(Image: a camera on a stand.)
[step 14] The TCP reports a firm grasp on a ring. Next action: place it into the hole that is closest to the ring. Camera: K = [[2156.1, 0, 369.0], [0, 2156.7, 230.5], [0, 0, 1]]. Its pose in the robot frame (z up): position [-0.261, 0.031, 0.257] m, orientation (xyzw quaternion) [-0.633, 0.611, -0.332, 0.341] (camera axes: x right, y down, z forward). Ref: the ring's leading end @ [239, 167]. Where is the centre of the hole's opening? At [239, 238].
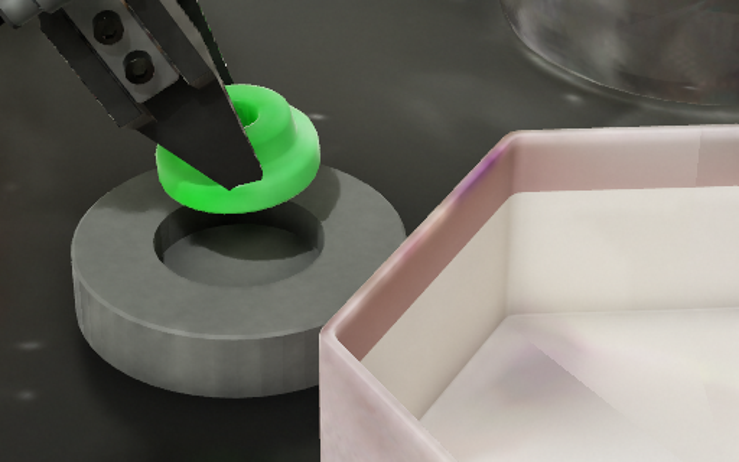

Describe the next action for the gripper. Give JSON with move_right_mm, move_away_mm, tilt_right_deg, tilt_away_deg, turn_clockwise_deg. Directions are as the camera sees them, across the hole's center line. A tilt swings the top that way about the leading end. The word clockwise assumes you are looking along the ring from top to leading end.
{"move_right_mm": -0.5, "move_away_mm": -4.8, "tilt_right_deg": 4, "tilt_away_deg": 3, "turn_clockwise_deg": 0}
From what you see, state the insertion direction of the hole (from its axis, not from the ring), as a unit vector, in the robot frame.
[0.00, 0.00, -1.00]
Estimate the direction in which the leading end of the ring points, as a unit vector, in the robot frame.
[0.06, -0.07, -1.00]
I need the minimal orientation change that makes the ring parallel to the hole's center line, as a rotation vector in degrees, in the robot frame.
[4, 3, 0]
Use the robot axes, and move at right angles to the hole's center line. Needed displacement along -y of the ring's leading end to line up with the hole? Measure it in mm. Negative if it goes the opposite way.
0
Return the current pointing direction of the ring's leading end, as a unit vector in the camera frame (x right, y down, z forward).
[0.06, 0.80, 0.59]
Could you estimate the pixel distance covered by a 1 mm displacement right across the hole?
4.9
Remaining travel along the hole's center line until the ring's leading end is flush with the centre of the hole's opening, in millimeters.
14 mm
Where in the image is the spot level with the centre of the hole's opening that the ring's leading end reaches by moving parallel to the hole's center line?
[241, 225]
